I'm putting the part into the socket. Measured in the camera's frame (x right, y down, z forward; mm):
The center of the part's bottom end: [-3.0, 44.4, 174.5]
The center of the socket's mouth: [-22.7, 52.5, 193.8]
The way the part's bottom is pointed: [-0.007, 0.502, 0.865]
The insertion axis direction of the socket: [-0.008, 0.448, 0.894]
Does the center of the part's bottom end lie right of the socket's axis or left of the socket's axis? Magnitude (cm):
right, 1.96 cm
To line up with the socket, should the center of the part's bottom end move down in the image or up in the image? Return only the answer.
up
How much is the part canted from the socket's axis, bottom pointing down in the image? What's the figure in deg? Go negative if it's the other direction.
3.5
